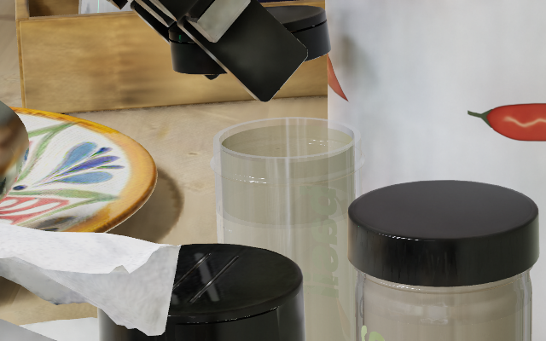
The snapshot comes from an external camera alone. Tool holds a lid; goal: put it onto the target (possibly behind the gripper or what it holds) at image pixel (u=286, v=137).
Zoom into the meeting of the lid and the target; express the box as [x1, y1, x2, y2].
[80, 0, 390, 310]
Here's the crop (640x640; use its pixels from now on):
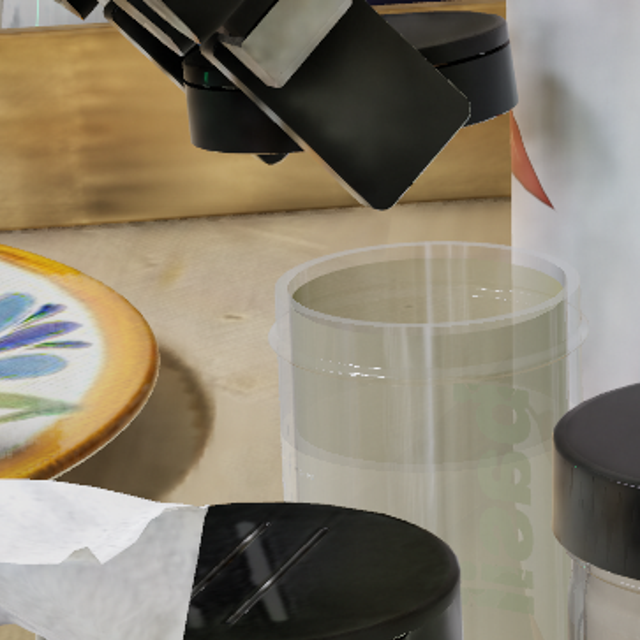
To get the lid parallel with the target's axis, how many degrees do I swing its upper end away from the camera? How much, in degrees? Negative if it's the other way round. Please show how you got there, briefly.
If it were straight, the lid would be seen about 76° from end-on
It's seen about 81° from end-on
Its upper end leans 81 - 76 = 5° farther from the camera, so its bottom points closer to the camera
Final answer: -5
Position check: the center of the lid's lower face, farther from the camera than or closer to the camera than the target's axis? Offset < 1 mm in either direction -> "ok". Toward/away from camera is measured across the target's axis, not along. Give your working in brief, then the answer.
Bottom at (354,121), target at (427,282)
Gap along the axis ≈ 19.6 mm
Pushed straight on, it lands at (359,242)
Its miss has a component of 42.3 px farther from the camera
Scale that way ≈ 1.79 px/mm
Offset = 42.3 / 1.79 = 23.6 mm
Final answer: farther
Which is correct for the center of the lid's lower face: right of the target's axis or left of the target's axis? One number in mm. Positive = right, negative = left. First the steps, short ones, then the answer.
Bottom at (354,121), target at (427,282)
Gap along the axis ≈ 19.6 mm
Pushed straight on, it lands at (359,242)
Its miss has a component of 66.3 px left
Scale that way ≈ 6.52 px/mm
Offset = 66.3 / 6.52 = 10.2 mm
Final answer: -10.2
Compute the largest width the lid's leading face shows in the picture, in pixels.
329
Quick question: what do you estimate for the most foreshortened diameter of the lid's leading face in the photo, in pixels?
50
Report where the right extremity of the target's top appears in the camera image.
(581,277)
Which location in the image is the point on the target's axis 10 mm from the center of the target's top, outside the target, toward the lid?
(425,219)
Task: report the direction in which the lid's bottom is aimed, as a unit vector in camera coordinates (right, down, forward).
[0.12, 0.97, 0.21]
